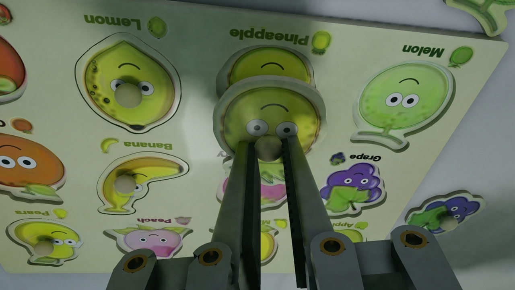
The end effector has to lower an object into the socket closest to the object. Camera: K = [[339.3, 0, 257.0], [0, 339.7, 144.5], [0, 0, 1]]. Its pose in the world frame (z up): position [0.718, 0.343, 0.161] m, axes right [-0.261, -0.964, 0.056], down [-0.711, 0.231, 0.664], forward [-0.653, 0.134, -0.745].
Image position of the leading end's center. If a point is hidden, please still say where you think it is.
(268, 135)

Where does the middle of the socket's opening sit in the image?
(264, 102)

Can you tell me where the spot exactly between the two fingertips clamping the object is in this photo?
(270, 162)

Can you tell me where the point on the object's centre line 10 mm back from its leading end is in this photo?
(269, 150)

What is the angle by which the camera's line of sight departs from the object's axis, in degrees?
41 degrees

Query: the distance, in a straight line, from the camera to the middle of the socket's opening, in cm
18.0 cm

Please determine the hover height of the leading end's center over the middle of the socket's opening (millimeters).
30 mm

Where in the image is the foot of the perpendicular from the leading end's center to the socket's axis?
(268, 139)

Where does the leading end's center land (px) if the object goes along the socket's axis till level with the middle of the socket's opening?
(264, 98)

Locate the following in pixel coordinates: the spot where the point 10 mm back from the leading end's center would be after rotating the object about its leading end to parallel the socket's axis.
(270, 150)

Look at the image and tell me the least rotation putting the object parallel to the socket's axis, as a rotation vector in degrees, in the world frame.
[3, 1, 0]

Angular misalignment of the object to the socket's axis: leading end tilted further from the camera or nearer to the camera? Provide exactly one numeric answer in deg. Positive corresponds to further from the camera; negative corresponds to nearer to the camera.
-1

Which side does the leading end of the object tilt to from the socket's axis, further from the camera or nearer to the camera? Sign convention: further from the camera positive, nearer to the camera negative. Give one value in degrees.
-1

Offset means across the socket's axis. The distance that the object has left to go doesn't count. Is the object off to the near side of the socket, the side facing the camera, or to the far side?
near

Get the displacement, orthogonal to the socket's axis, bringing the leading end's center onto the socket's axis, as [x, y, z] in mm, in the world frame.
[-2.3, 0.6, 0.0]

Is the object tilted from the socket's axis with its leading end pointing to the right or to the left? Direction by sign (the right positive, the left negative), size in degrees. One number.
3

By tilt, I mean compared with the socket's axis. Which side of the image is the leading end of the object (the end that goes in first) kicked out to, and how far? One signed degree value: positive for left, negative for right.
-3°
